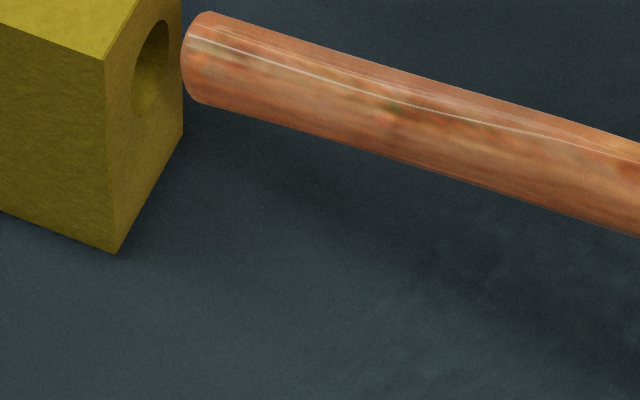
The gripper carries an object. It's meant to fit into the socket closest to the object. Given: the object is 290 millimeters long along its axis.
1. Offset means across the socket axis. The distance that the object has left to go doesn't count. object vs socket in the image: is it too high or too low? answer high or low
high
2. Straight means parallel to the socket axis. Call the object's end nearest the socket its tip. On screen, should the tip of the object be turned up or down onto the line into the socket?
up
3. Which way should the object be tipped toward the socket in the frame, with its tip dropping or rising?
rising
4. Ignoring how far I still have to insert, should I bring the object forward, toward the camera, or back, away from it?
I should bring it back.
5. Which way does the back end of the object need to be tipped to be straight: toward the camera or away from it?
The back end needs to be tipped away from the camera.
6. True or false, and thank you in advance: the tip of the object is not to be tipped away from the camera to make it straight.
True
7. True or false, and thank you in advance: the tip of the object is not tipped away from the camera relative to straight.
False
